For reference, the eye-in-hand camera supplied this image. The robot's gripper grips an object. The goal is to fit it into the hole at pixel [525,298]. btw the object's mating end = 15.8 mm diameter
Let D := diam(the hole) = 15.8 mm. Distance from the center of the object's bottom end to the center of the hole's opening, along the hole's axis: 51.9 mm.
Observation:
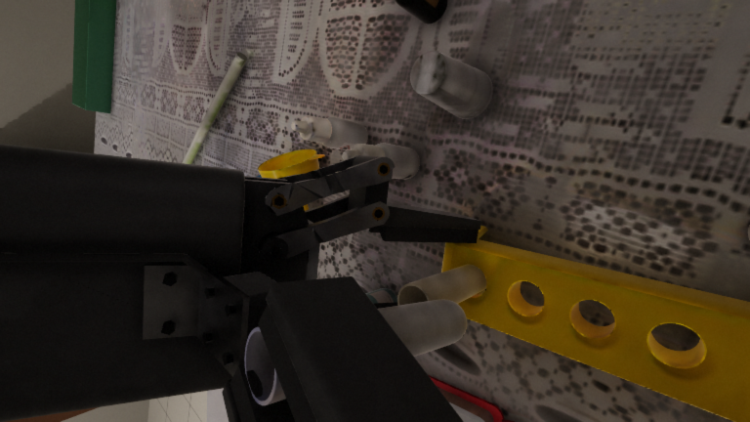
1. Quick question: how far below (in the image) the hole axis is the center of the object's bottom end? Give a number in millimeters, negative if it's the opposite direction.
-1.8
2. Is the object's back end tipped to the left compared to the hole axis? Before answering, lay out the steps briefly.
Leading end at (453, 319)
50 mm back along its center line: (348, 344)
If it were straight, that would be at (366, 369)
The difference has a component of 21.2 px to the left
At about 2.92 px/mm, that's 21.2 / 2.92 = 7.3 mm
Its back end leans asin(7.3 / 50) = 8° that way, so its leading end points to the right
=> Yes
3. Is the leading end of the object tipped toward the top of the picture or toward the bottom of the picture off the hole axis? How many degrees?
Down, 5°
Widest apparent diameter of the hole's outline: 38 px
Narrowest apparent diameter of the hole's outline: 32 px
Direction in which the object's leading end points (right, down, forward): [0.74, 0.07, 0.67]
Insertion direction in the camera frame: [0.64, -0.03, 0.77]
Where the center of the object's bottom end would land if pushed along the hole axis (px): (503, 290)
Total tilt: 10°
